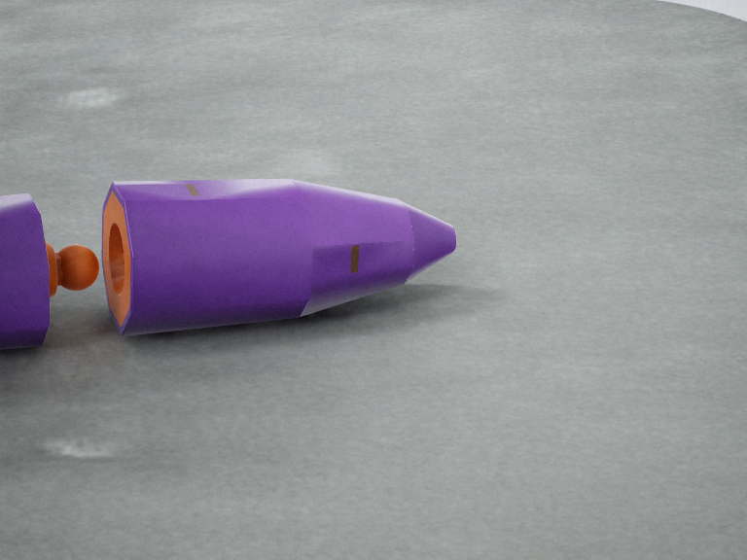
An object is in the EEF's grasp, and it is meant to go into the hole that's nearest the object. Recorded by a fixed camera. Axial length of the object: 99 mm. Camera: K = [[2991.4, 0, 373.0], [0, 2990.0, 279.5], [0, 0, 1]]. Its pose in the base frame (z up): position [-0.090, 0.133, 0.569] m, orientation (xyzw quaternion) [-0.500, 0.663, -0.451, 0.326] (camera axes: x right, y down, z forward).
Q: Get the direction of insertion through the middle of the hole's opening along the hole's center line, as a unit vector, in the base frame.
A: [0.00, -1.00, -0.02]

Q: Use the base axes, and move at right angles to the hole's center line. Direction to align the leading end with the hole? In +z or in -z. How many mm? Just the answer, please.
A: 2 mm +z

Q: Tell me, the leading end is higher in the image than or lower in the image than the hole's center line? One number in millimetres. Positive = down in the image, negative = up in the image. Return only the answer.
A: +1

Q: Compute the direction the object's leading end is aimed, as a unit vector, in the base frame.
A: [0.00, -1.00, -0.02]
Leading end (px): [98, 265]
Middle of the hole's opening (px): [117, 258]
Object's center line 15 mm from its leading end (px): [36, 270]
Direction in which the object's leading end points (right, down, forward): [0.96, -0.08, 0.28]
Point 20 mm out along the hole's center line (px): [33, 264]
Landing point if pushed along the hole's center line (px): [116, 264]
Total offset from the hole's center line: 2 mm
